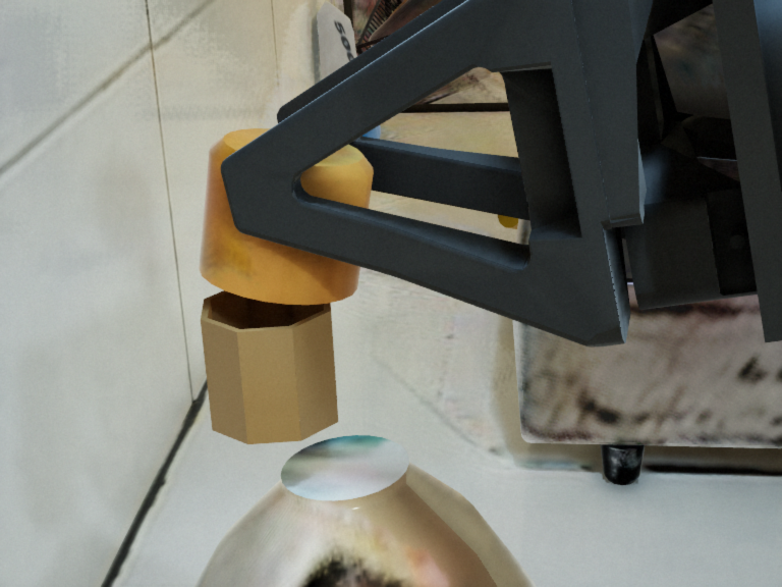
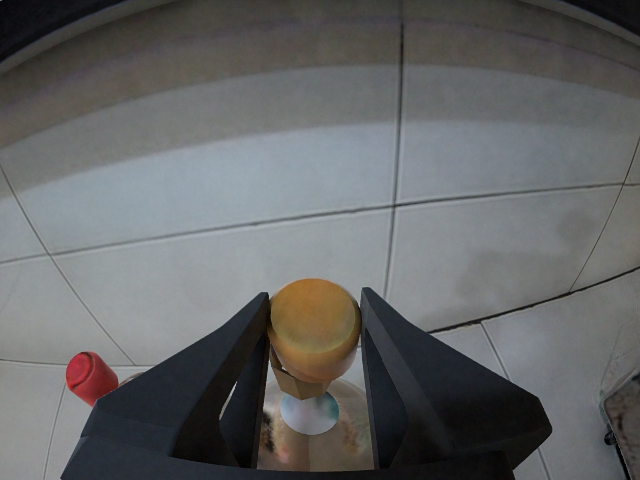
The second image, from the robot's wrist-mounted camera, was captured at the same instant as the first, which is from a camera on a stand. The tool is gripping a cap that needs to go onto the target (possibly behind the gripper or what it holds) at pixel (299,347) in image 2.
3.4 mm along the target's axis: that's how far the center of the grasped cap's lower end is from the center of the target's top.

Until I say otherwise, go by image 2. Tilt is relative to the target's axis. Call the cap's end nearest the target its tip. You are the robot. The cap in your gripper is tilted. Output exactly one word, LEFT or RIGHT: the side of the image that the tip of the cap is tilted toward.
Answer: LEFT
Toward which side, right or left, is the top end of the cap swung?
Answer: right
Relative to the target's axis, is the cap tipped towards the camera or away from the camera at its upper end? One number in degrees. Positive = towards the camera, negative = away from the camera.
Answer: 11.2
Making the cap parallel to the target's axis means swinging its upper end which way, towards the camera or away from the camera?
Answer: Away
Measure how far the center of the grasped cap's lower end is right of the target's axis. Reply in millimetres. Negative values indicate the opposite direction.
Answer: 7.3
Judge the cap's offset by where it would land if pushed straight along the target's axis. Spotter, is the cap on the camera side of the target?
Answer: Yes
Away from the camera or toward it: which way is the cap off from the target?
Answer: toward
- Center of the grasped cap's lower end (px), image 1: (278, 275)
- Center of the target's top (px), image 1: (266, 304)
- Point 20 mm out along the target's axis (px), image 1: (258, 213)
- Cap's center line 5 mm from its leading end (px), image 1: (281, 253)
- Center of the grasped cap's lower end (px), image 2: (316, 344)
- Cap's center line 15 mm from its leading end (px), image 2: (316, 330)
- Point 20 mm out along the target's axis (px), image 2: (292, 320)
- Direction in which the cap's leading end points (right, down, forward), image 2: [-0.03, 0.64, 0.77]
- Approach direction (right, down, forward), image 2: [0.07, 0.76, 0.64]
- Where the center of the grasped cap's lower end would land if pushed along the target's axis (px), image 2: (316, 348)
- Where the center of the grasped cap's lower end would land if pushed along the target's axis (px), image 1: (280, 291)
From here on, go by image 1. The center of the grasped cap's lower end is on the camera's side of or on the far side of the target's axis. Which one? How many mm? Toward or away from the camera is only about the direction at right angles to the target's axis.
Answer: 6.9 mm to the far side
